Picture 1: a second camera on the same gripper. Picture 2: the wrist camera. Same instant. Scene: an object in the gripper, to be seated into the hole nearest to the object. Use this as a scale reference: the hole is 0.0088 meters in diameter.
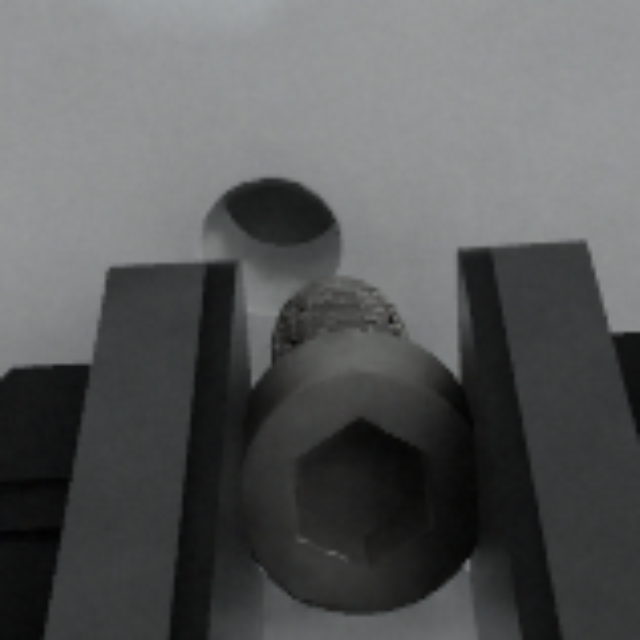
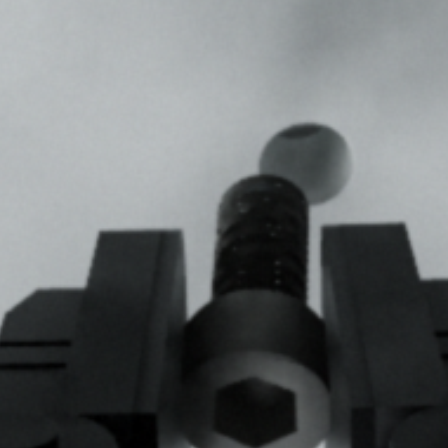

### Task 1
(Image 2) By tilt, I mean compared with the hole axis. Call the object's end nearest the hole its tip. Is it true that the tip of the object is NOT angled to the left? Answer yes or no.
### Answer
yes
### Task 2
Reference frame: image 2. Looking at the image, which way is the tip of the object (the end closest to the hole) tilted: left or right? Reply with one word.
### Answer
right
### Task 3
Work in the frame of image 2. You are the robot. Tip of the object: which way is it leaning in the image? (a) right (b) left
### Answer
a
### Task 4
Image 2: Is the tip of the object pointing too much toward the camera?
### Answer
Yes
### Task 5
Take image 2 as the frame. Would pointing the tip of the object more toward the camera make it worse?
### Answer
Yes
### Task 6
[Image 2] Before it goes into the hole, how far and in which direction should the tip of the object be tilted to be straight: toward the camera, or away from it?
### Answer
4° away from the camera
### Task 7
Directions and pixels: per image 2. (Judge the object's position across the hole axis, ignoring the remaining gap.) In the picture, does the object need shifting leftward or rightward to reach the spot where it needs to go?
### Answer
It needs shifting rightward.
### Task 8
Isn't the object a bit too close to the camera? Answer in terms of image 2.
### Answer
Yes
